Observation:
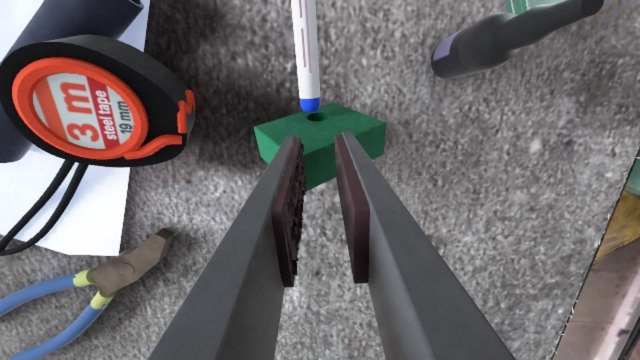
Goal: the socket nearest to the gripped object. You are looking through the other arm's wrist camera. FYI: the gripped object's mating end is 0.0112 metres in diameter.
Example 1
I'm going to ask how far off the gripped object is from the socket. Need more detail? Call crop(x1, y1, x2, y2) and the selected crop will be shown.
crop(260, 30, 380, 150)
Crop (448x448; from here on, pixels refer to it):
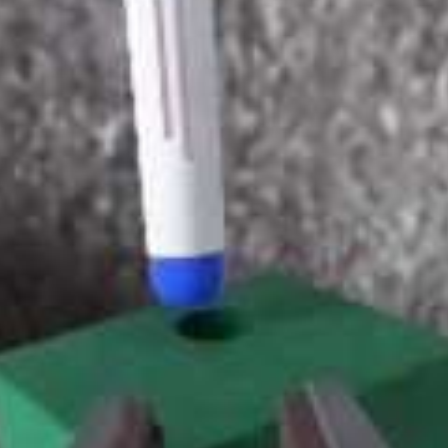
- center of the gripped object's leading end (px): (190, 310)
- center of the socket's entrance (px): (217, 323)
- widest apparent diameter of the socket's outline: 89 px
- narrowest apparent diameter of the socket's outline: 34 px
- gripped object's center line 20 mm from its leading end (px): (180, 167)
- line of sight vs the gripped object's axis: 78°
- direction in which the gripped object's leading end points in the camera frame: [0.05, 0.89, 0.46]
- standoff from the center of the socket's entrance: 2.9 mm
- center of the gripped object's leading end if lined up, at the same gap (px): (216, 305)
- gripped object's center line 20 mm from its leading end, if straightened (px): (178, 171)
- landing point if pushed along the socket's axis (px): (192, 328)
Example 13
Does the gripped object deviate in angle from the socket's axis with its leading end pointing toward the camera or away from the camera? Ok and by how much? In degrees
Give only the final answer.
toward, 9°
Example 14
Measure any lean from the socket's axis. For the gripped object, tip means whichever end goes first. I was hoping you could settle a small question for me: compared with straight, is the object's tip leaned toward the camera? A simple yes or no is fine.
Yes
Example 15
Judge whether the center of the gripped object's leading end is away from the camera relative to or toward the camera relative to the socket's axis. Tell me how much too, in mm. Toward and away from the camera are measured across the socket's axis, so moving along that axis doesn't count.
toward, 1.0 mm
